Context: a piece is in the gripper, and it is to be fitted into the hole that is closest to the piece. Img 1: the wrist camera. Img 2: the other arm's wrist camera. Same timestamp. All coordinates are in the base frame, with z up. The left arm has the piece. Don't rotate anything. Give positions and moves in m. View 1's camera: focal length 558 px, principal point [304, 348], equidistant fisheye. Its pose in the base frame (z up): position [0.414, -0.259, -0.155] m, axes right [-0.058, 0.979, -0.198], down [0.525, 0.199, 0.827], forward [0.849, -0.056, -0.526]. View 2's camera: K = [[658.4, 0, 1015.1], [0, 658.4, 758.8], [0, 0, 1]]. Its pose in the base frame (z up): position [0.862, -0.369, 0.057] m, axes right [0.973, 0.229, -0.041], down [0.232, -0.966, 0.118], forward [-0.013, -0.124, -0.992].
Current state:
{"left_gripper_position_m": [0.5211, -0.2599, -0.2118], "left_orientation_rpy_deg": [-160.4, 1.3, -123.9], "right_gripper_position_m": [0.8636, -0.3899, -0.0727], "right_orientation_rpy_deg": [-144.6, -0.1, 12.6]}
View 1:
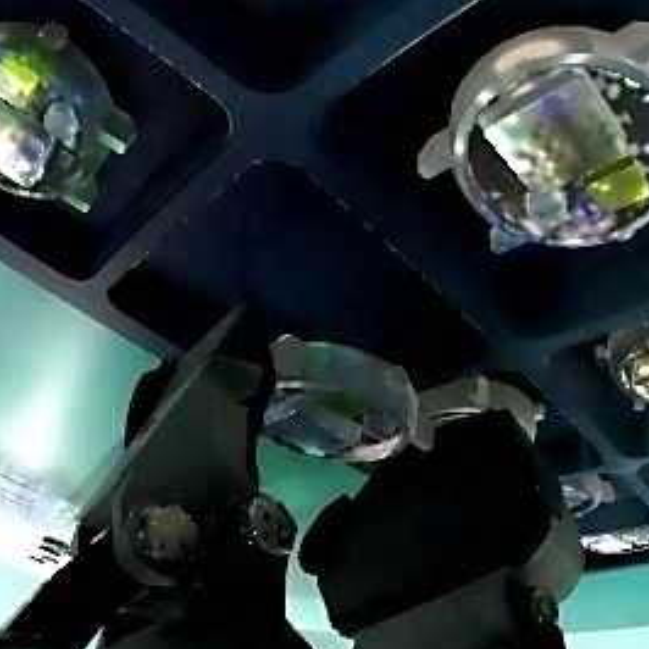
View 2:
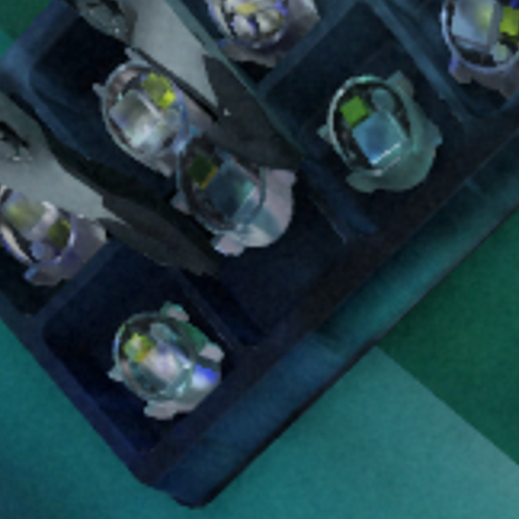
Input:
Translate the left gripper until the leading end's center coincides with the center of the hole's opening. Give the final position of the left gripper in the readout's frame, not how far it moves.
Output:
[0.5112, -0.2713, -0.2190]
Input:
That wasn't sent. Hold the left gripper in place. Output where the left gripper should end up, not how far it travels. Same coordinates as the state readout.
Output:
[0.5211, -0.2599, -0.2118]
